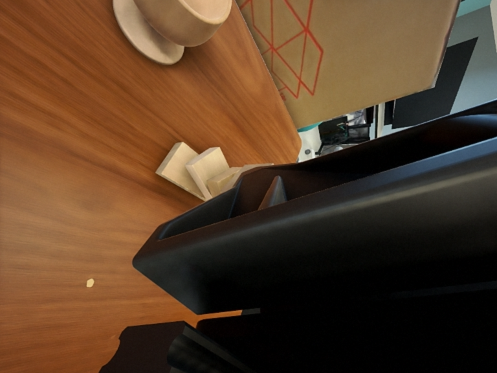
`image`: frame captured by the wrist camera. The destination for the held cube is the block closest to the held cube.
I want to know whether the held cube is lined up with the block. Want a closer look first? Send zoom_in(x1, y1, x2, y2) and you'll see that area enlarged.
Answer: zoom_in(180, 140, 280, 240)
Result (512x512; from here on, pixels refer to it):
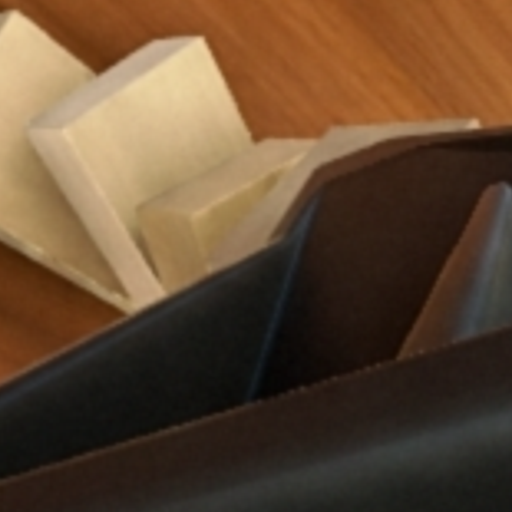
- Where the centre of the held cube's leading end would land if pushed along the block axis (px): (292, 258)
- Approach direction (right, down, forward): [-0.73, -0.11, 0.67]
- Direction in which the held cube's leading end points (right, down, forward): [-0.64, -0.08, 0.76]
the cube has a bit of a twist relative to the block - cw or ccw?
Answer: ccw
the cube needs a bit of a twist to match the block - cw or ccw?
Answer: cw
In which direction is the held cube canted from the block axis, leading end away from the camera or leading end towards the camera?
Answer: Away
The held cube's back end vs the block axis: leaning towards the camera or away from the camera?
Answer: Towards
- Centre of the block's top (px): (290, 259)
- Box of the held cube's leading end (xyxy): [201, 124, 421, 400]
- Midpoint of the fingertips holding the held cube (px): (405, 249)
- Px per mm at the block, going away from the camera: 4.7
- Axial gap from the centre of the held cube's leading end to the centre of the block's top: 7 mm
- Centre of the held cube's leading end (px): (324, 264)
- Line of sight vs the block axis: 43.7°
